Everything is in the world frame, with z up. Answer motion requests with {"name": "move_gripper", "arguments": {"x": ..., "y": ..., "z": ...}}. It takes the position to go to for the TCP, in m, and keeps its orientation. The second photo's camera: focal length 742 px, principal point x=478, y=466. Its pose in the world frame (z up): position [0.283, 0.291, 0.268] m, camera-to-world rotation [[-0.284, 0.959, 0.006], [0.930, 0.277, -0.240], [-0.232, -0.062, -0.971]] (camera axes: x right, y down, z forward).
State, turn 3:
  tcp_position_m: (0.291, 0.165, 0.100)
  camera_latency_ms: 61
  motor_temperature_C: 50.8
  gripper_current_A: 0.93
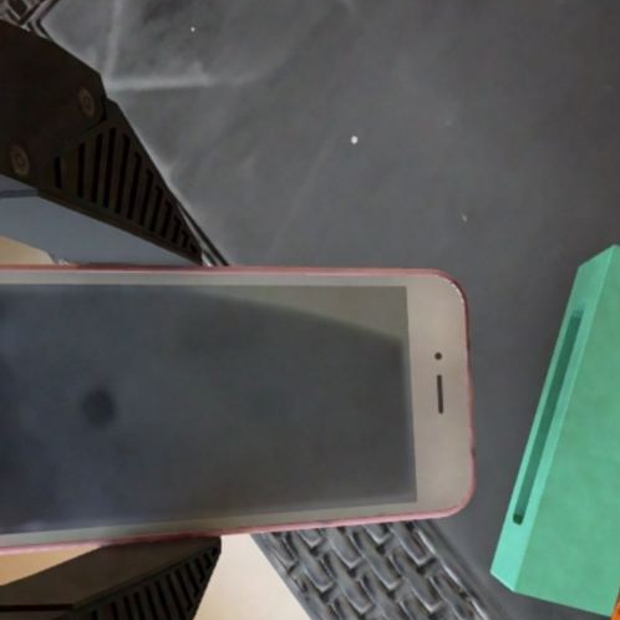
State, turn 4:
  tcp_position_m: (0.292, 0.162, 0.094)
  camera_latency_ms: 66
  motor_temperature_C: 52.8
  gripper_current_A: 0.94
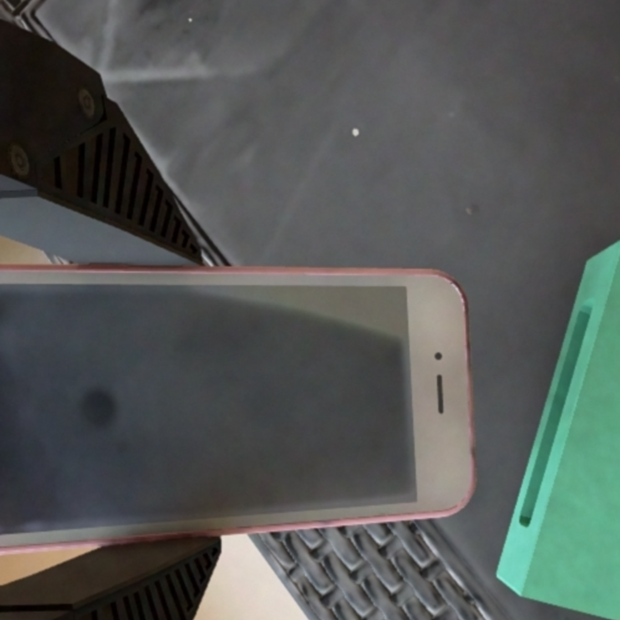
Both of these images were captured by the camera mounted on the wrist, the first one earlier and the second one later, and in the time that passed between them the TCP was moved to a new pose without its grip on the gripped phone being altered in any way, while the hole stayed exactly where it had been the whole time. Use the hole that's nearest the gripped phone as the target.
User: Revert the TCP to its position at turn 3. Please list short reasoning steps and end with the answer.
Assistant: Now at (0.292, 0.162, 0.094)
Move by (-0.001, 0.003, 0.006)
x: 0.292 - 0.001 = 0.291
y: 0.162 + 0.003 = 0.165
z: 0.094 + 0.006 = 0.100
Final answer: {"name": "move_gripper", "arguments": {"x": 0.291, "y": 0.165, "z": 0.100}}
